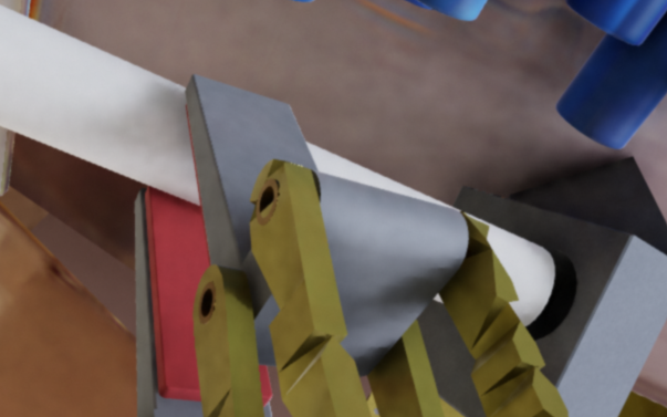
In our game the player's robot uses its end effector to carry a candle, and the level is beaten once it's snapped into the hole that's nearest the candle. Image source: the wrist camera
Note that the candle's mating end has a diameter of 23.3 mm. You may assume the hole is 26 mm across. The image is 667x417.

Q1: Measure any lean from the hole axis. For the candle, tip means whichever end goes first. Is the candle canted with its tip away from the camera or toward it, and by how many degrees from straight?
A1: Tip toward the camera, 11°

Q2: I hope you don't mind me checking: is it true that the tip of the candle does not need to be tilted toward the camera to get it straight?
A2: Yes

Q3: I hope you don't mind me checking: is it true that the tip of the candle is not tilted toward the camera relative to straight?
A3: No
